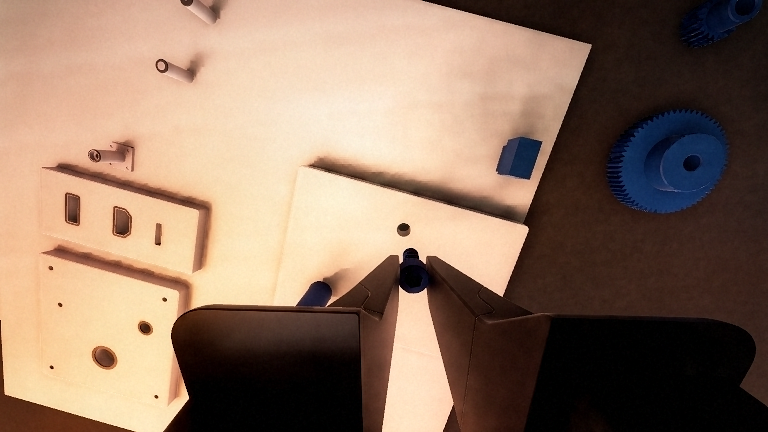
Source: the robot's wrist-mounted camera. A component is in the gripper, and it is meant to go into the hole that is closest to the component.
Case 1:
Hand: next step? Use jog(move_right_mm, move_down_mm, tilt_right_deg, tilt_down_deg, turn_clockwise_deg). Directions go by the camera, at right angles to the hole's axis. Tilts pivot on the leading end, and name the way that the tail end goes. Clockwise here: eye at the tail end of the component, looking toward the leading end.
jog(-3.0, -4.5, 0, 0, 0)

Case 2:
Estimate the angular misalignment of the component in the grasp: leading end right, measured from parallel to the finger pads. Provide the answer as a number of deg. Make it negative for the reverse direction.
1
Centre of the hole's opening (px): (403, 229)
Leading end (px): (410, 255)
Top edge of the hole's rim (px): (403, 223)
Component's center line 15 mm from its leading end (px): (411, 266)
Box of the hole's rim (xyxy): [396, 223, 410, 236]

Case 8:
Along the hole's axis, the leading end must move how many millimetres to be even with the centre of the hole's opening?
Unclear when looking along the axis: probably 23 to 40 mm. A side view would settle it.
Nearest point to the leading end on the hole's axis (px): (404, 246)
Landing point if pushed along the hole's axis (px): (408, 236)
